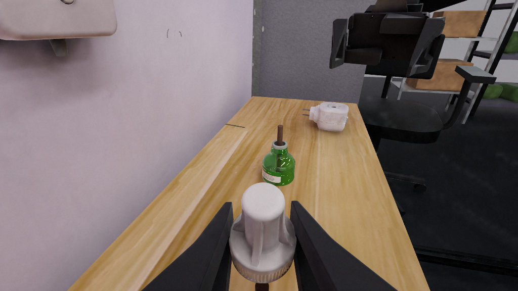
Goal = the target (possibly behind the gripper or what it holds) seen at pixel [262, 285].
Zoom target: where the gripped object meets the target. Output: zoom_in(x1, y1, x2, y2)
zoom_in(200, 161, 330, 291)
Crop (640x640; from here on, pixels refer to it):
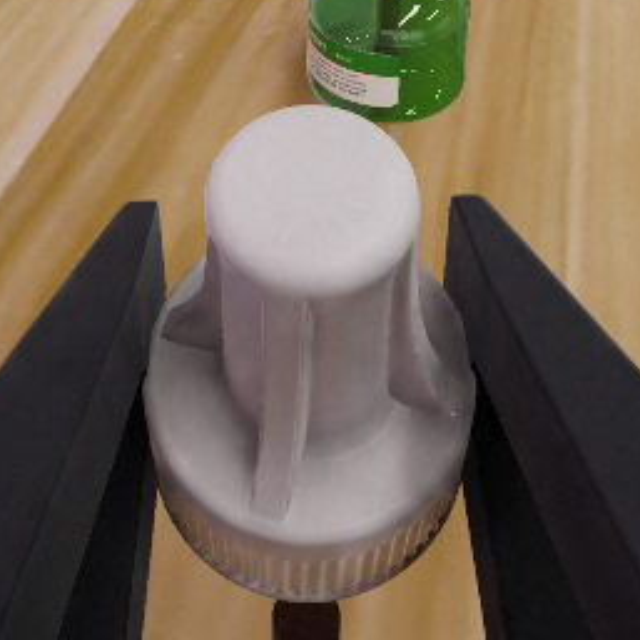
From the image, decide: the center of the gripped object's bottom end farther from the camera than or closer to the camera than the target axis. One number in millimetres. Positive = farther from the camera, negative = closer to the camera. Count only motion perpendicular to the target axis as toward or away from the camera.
2
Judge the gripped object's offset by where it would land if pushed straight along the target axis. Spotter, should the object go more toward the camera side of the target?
Yes
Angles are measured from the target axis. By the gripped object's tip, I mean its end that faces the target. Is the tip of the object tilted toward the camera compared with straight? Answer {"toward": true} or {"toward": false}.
{"toward": false}
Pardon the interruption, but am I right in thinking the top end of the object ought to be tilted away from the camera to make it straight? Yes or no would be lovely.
Yes
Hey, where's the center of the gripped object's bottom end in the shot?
(308, 428)
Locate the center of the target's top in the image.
(306, 613)
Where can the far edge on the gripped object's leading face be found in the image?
(309, 283)
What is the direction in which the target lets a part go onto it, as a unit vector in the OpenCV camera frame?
[0.00, 0.88, 0.47]
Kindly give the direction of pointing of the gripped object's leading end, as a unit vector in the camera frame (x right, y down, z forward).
[0.00, 0.72, 0.69]
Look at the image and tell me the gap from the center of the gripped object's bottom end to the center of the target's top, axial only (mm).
27 mm
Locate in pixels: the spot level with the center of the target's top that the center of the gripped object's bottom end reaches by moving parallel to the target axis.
(306, 596)
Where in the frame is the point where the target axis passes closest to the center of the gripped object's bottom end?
(308, 444)
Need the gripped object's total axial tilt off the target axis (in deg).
16 deg
